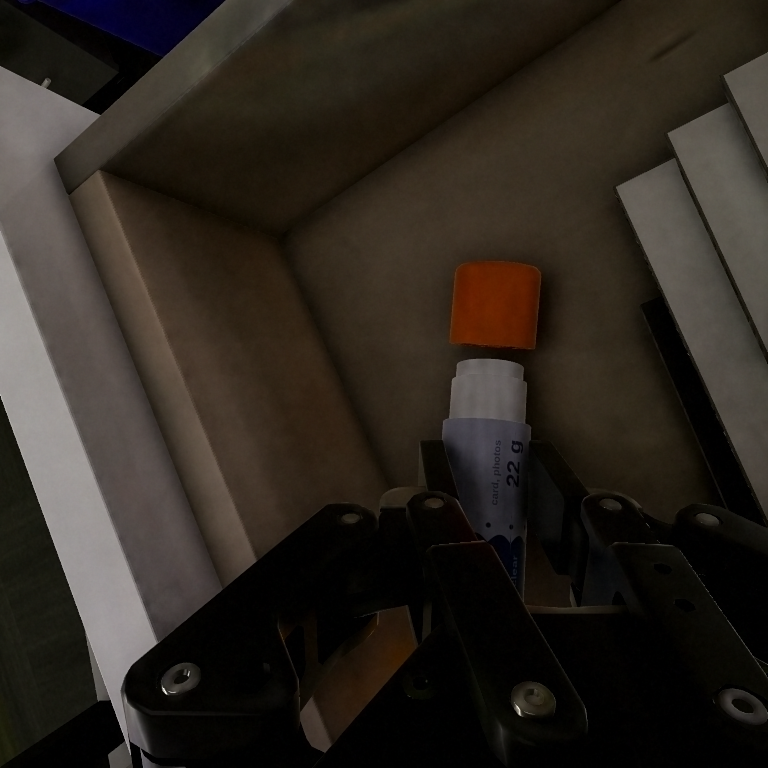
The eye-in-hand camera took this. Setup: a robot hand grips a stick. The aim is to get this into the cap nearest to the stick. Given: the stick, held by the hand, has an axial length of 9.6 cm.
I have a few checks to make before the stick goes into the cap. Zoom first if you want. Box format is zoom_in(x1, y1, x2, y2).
zoom_in(340, 290, 610, 560)
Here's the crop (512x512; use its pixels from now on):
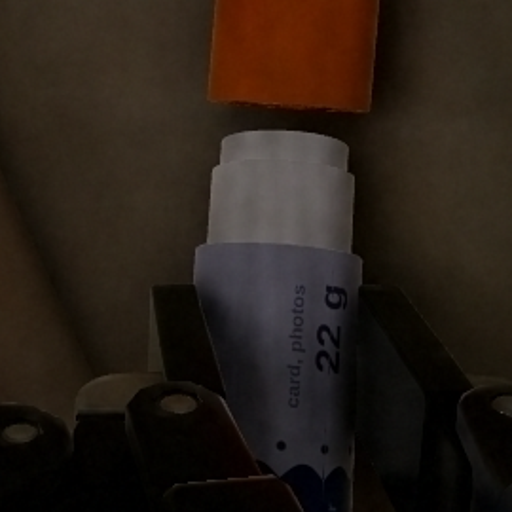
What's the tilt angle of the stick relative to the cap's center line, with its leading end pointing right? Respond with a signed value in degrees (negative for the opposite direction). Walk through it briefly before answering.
Leading end at (284, 145)
50 mm back along its center line: (266, 455)
If it were straight, that would be at (259, 441)
The difference has a component of 7.4 px right
At about 6.26 px/mm, that's 7.4 / 6.26 = 1.2 mm
Its rear end leans asin(1.2 / 50) = 1° that way, so its leading end points left
=> -1
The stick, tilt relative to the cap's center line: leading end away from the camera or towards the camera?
Away
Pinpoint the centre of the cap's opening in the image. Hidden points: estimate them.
(287, 106)
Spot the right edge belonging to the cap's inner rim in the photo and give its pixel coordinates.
(361, 111)
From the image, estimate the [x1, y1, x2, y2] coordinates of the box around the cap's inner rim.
[216, 101, 360, 111]
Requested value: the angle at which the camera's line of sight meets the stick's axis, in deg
77°
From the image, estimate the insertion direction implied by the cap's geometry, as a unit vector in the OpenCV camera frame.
[0.07, -1.00, -0.06]
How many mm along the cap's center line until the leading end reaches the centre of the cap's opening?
6.6 mm
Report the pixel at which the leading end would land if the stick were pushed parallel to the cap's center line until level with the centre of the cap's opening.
(287, 106)
